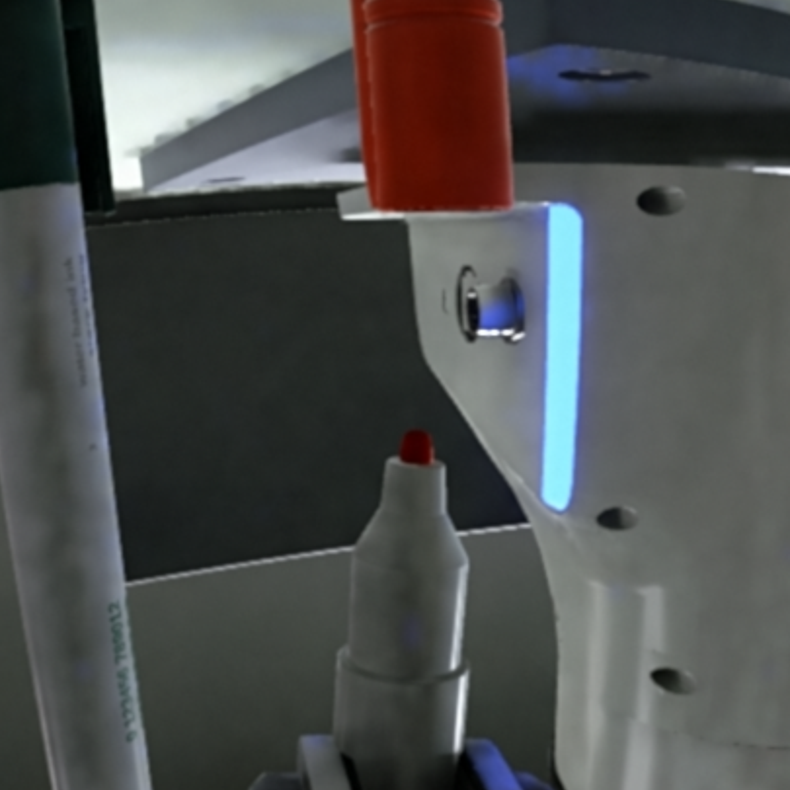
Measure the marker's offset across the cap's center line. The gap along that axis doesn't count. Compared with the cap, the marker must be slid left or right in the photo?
Right
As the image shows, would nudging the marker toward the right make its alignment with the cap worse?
No
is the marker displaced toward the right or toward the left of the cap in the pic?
toward the left
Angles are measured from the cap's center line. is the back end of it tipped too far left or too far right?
left
